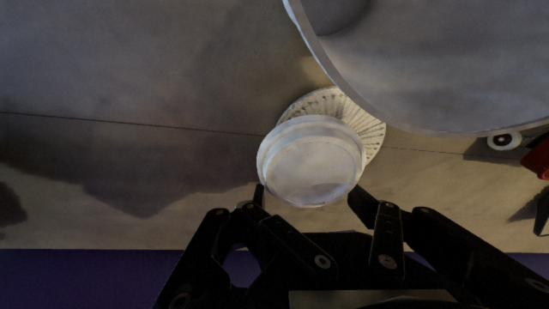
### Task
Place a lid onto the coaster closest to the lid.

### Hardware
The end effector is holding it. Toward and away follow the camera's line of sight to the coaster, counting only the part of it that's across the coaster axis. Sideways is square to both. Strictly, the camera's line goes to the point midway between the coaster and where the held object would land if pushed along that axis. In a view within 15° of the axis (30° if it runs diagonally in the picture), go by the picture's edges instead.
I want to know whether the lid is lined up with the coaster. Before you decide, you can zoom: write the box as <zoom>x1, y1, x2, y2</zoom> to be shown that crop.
<zoom>170, 19, 460, 309</zoom>
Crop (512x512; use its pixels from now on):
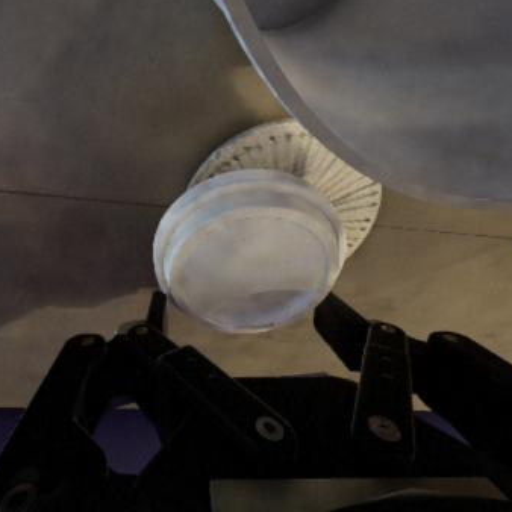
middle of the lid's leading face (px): (244, 255)
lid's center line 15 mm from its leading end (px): (250, 276)
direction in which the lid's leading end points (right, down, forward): [0.00, -0.58, 0.82]
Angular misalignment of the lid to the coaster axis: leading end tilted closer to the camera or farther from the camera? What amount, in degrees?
farther, 2 degrees
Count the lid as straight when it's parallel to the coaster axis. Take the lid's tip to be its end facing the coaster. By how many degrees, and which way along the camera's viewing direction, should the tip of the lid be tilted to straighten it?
2° toward the camera
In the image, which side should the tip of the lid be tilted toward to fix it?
Left
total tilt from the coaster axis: 3 degrees
